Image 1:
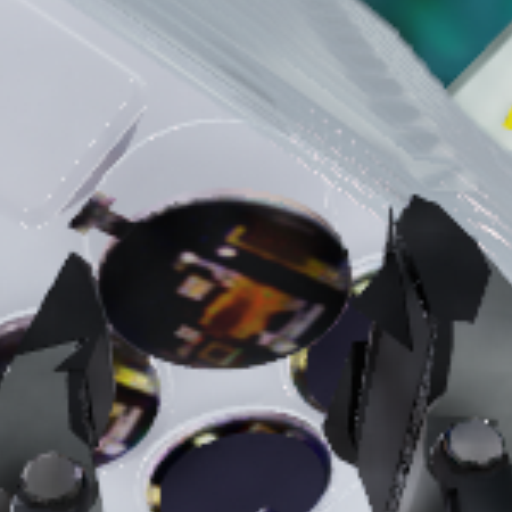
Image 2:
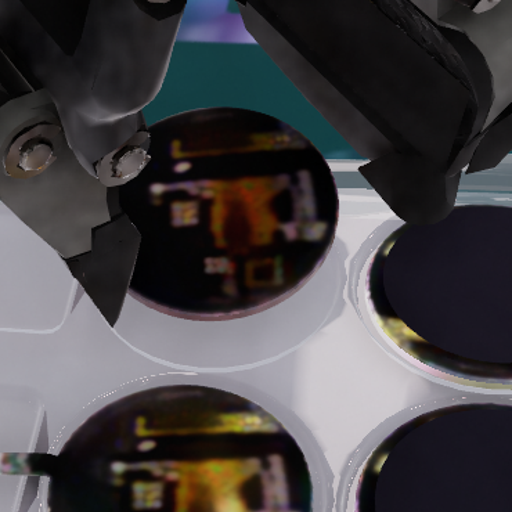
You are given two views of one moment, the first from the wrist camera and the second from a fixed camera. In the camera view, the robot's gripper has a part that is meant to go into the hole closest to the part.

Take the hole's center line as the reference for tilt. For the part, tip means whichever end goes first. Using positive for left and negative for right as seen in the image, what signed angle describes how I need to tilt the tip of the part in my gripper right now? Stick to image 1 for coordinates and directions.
9.7°

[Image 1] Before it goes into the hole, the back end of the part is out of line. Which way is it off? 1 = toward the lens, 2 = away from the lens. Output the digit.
2

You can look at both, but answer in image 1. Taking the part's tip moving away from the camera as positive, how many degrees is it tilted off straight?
-9.3°

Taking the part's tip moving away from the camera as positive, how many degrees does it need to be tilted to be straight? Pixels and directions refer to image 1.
9.3°
